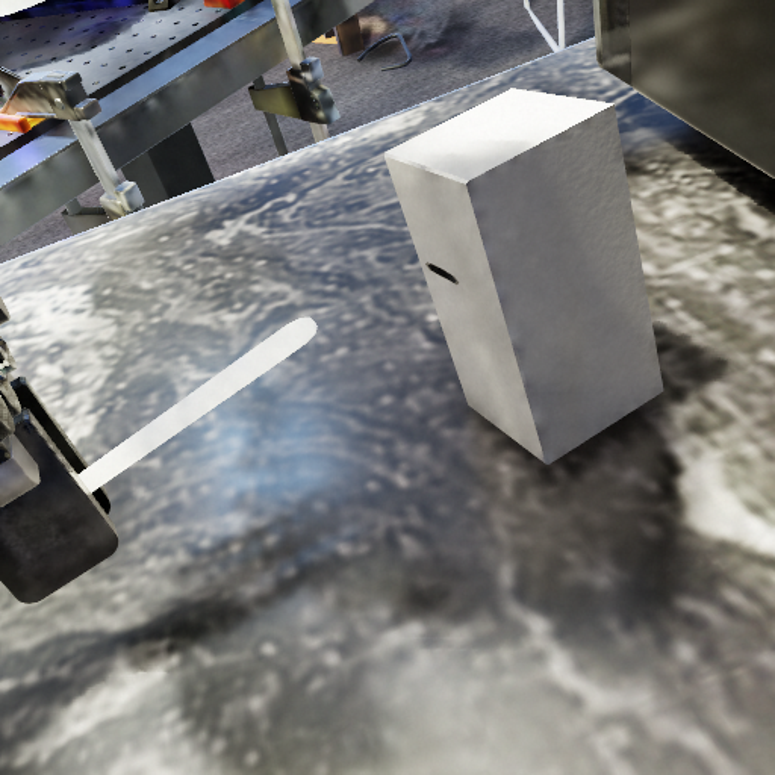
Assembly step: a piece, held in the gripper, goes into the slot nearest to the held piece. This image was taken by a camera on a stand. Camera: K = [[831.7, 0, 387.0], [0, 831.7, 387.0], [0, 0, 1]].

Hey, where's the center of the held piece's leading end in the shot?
(312, 321)
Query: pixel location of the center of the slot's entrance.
(441, 272)
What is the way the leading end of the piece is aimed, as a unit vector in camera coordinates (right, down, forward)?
[0.79, -0.59, 0.16]
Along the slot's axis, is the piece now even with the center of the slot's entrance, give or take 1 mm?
No
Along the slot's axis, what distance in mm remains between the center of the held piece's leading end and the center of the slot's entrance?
31.4 mm
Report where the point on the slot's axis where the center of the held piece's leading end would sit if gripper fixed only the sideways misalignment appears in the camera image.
(324, 336)
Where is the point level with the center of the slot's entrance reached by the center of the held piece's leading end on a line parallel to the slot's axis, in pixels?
(428, 258)
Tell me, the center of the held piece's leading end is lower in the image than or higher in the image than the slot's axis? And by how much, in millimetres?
Higher, 4.4 mm
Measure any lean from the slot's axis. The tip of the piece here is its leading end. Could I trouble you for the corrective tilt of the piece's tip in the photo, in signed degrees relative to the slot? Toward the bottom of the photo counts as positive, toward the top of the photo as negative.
+7°
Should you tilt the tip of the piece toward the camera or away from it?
away
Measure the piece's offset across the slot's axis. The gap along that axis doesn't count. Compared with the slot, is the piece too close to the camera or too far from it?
Too far
